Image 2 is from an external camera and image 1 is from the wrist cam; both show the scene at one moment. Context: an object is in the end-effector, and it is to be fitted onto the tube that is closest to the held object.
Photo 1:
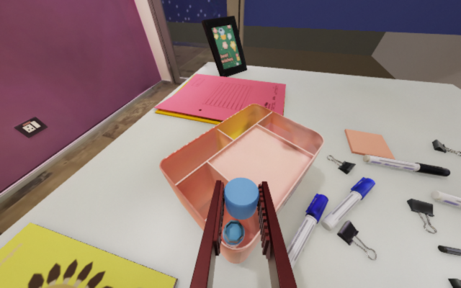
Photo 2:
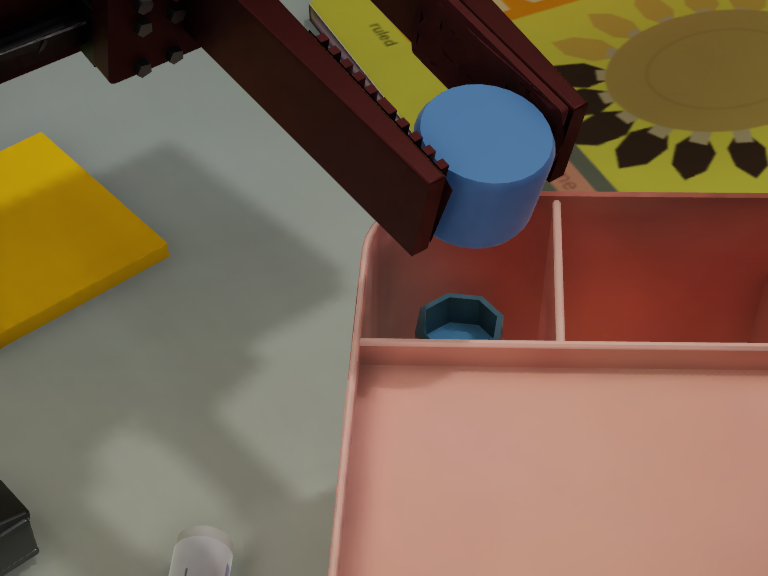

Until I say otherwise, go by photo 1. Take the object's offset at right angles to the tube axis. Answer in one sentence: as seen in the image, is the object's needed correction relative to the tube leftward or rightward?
Its needed correction is leftward.

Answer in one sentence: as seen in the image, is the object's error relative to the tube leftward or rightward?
Its error is rightward.

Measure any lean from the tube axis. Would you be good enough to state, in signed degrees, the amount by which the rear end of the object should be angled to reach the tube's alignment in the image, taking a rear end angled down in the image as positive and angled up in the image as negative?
+12°

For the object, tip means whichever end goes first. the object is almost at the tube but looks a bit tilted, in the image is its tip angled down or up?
its tip is angled down.

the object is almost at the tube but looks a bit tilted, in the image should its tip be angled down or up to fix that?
its tip should be angled up.

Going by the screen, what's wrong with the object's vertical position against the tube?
It's high

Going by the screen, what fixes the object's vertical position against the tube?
Bring it lower
